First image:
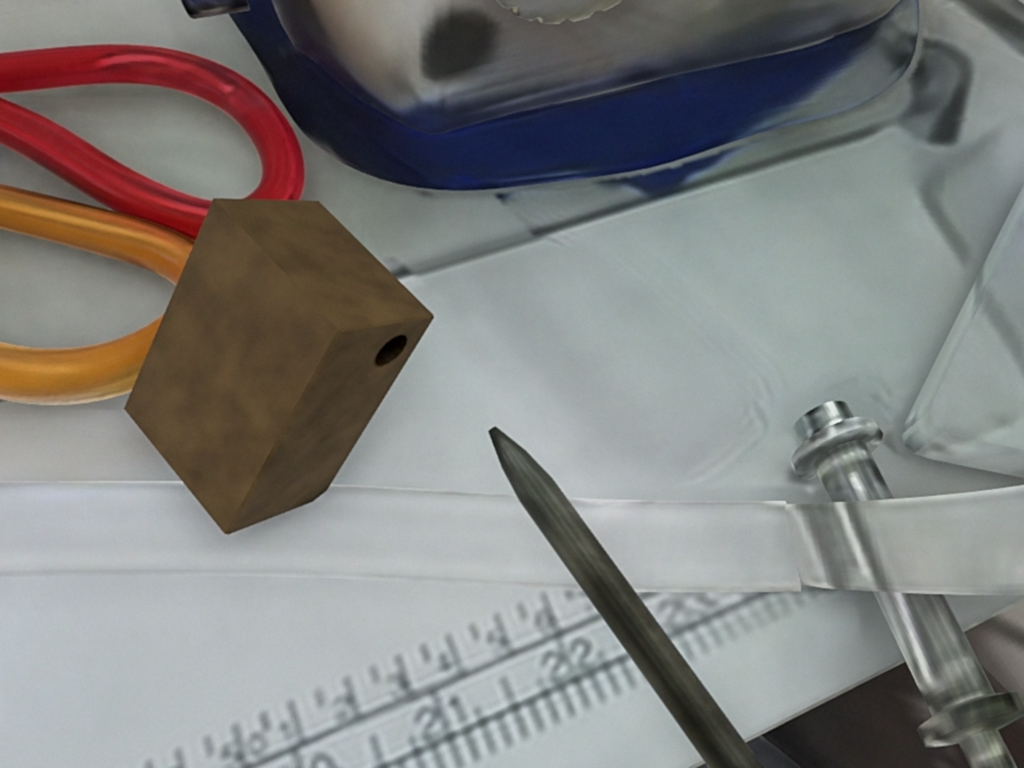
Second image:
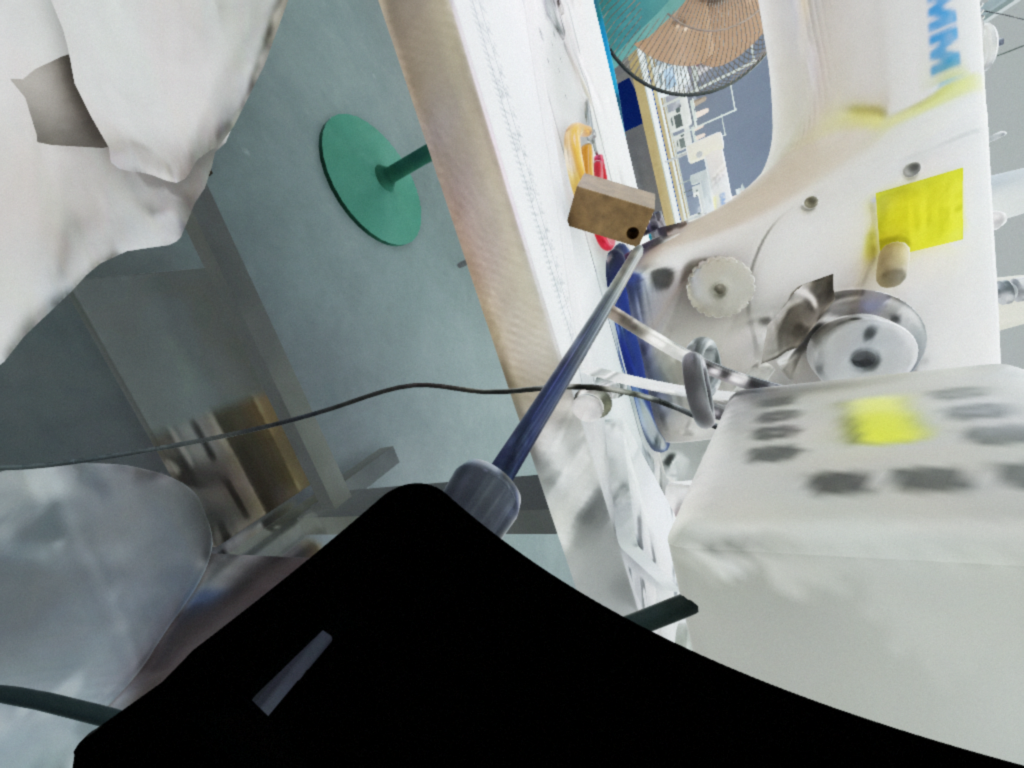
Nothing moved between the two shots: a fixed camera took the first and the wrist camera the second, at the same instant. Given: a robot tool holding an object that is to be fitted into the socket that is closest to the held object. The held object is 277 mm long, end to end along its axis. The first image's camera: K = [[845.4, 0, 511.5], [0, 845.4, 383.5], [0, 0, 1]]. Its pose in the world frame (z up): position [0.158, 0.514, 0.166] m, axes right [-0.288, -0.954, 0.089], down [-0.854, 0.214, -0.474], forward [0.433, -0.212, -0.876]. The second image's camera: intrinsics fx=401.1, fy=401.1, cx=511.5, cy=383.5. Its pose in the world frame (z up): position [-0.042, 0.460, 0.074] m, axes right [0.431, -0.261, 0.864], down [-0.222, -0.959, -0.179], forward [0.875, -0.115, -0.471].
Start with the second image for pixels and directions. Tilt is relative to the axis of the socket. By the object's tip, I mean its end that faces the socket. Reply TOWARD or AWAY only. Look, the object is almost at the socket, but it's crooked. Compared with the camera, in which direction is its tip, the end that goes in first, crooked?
AWAY

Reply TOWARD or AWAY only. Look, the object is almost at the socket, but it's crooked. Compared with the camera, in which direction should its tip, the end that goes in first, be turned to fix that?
TOWARD

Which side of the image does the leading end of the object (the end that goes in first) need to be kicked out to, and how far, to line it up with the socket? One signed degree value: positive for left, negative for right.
9°

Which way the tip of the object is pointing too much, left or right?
It points too much to the right.

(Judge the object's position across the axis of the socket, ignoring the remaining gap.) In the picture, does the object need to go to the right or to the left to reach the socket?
It needs to go to the left.

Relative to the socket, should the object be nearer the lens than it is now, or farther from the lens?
Farther

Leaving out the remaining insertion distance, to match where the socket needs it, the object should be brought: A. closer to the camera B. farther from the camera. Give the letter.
B
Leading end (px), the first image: (491, 428)
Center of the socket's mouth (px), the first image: (391, 350)
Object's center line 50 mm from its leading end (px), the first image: (683, 703)
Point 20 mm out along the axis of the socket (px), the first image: (468, 429)
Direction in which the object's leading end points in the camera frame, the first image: [-0.57, -0.79, 0.23]
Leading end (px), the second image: (640, 246)
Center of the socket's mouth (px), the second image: (632, 233)
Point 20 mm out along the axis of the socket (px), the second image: (631, 245)
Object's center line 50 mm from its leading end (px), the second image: (621, 275)
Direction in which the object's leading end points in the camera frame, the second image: [0.42, -0.54, 0.73]
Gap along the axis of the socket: 24.1 mm
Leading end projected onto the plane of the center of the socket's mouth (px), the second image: (642, 231)
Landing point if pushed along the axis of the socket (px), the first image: (395, 329)
